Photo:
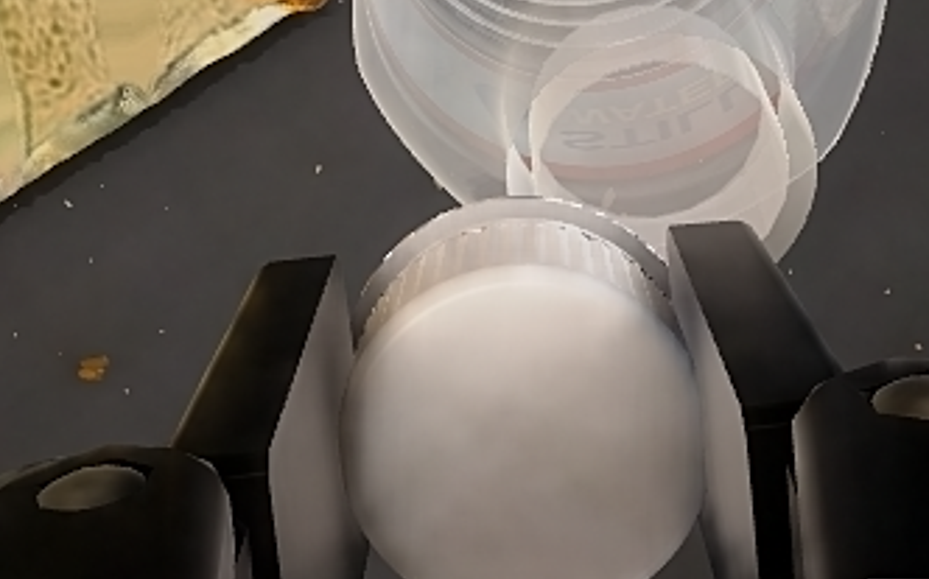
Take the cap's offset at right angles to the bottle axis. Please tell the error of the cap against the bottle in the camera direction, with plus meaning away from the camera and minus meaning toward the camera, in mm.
+4.5 mm
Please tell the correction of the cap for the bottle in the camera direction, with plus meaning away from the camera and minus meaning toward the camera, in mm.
-4.5 mm
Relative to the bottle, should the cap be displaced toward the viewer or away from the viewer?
Toward the viewer
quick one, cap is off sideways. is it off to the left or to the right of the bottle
to the left
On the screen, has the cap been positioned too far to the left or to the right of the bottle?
It has been positioned too far to the left.
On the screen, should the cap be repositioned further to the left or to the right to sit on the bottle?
It should be repositioned further to the right.
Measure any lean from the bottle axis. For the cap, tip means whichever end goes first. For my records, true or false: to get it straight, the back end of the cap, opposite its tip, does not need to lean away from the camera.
False
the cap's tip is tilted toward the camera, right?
no
